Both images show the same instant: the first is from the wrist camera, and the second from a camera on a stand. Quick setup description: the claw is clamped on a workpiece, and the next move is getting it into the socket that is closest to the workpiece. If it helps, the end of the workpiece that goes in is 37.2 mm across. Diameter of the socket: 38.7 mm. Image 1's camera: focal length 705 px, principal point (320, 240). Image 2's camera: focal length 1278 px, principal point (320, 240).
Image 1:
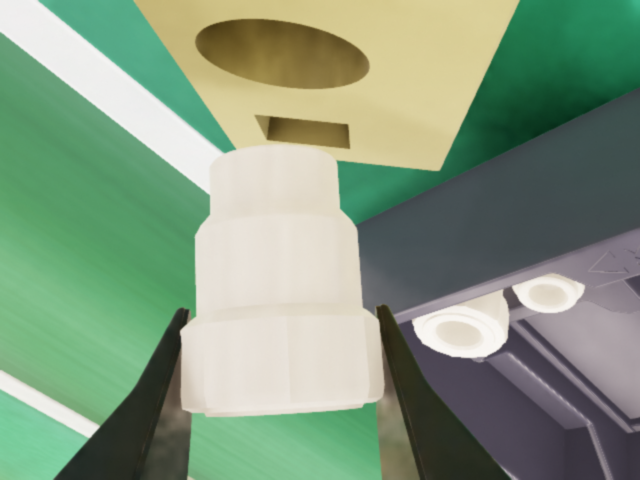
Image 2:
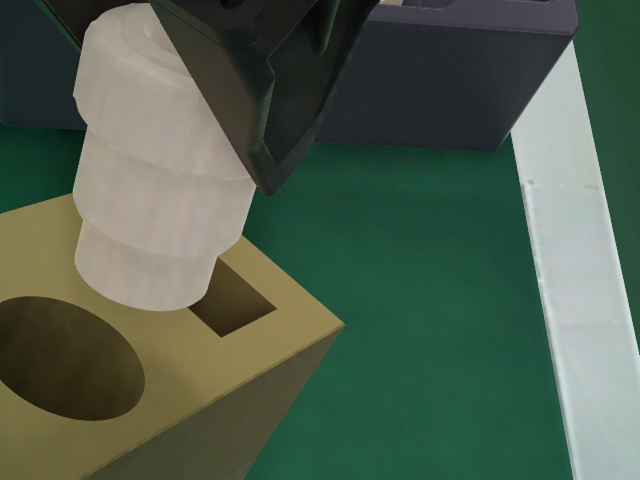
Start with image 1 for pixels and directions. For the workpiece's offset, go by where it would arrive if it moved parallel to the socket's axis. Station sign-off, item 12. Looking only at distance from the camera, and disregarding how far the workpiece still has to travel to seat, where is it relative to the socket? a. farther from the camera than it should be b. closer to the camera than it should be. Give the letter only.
a
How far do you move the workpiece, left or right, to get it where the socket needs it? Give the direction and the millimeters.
1.2 mm left
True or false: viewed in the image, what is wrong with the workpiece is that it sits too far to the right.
True
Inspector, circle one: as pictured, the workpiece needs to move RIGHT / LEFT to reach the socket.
Left
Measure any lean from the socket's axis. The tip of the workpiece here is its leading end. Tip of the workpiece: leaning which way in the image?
Left
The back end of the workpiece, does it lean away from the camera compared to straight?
No
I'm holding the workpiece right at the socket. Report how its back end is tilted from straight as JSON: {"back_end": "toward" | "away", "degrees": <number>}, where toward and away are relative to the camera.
{"back_end": "toward", "degrees": 6.1}
